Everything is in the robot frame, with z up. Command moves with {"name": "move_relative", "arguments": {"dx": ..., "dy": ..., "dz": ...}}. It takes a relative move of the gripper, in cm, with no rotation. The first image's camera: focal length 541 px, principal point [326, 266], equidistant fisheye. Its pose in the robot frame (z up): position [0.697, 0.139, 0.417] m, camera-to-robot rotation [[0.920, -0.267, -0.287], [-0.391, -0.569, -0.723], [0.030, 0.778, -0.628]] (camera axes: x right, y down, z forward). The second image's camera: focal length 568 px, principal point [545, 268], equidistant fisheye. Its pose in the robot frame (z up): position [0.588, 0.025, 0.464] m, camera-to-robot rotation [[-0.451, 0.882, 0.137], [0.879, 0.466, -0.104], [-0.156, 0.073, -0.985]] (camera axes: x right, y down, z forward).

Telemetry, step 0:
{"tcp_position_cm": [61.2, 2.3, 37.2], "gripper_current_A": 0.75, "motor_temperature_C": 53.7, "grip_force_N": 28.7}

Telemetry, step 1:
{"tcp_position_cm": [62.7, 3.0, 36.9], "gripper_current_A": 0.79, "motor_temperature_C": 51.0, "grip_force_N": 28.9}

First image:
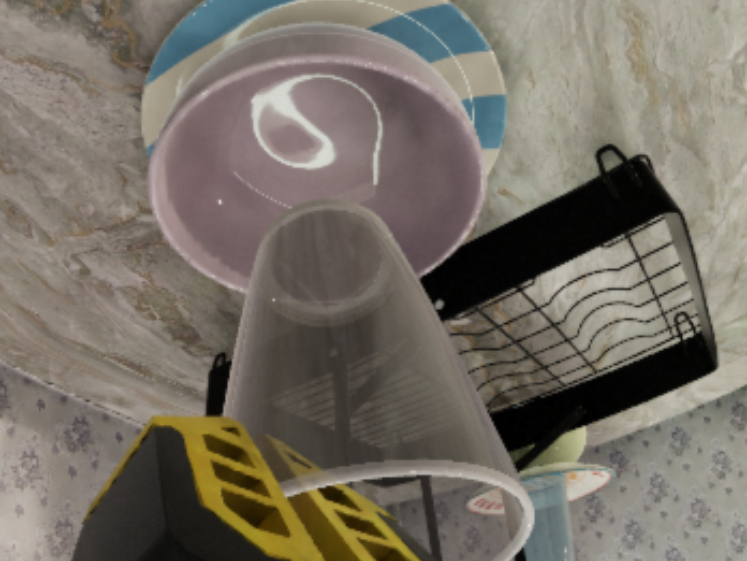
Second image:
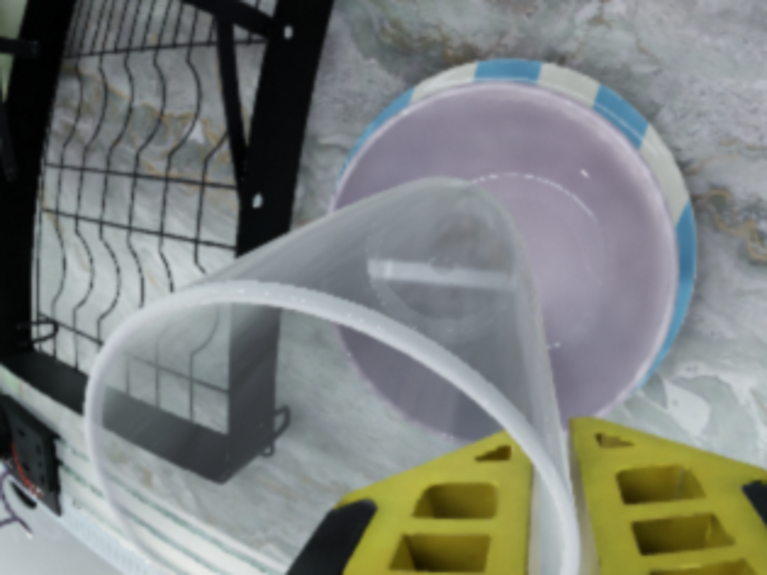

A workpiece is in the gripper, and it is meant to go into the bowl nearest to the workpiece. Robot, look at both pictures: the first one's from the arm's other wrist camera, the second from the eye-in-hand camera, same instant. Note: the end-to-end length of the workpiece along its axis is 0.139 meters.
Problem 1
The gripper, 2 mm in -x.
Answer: {"name": "move_relative", "arguments": {"dx": -0.2, "dy": 0.0, "dz": 0.0}}

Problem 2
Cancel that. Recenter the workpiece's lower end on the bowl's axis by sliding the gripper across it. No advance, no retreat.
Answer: {"name": "move_relative", "arguments": {"dx": 0.1, "dy": 1.1, "dz": 0.0}}

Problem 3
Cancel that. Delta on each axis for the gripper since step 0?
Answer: [1.5, 0.7, -0.3]
